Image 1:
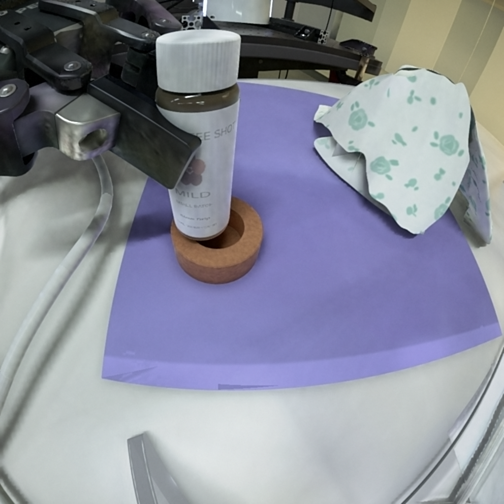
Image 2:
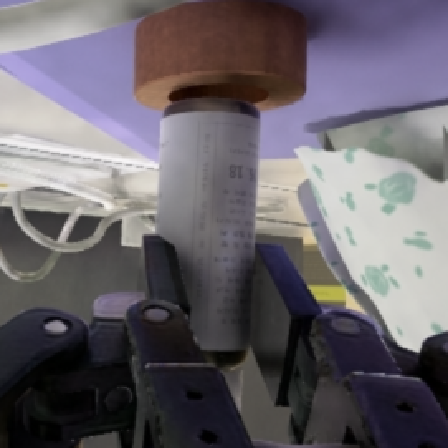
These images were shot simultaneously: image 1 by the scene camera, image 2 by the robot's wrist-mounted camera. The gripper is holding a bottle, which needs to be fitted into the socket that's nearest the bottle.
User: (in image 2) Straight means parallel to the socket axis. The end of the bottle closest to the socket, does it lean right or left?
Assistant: It leans right.
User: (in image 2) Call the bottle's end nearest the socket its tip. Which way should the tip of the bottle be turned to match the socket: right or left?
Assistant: Left
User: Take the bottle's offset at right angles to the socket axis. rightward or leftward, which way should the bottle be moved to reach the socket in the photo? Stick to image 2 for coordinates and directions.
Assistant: rightward
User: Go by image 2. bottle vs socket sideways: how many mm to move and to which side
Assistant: 1.6 mm, right
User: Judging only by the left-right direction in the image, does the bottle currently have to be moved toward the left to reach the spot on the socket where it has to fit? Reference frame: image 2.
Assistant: No
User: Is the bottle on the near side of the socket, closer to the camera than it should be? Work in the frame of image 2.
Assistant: Yes
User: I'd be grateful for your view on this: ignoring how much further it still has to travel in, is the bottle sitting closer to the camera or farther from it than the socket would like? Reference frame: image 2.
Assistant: closer
